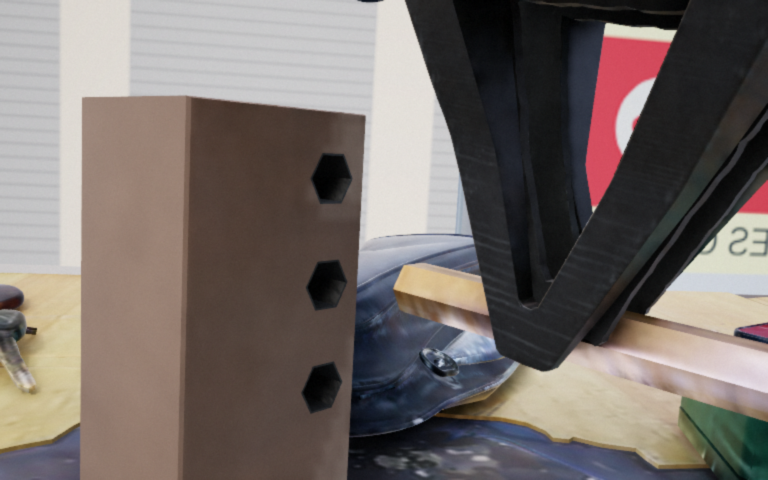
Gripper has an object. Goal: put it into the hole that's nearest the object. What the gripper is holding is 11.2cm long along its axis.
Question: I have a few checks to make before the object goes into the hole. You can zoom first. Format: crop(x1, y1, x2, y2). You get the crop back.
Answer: crop(260, 110, 510, 360)
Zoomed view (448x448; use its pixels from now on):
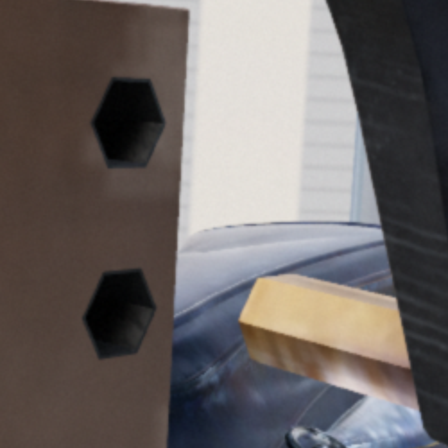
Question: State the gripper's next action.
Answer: Shift the object 3.8 mm down in the image and 1.4 mm away from the camera. Then push it straight in.
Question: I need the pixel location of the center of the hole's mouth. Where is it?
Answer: [120, 313]
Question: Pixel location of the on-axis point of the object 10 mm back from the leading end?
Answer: [332, 332]
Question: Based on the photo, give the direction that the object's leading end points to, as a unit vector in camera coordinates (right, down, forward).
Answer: [-0.73, -0.16, 0.66]
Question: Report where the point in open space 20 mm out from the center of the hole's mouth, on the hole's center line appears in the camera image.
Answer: [235, 341]
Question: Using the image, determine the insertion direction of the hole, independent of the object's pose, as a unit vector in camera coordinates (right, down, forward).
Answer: [-0.74, -0.12, 0.67]
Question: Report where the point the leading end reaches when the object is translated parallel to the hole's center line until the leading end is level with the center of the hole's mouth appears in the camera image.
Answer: [119, 283]
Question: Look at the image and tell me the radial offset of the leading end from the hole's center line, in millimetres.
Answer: 4.0
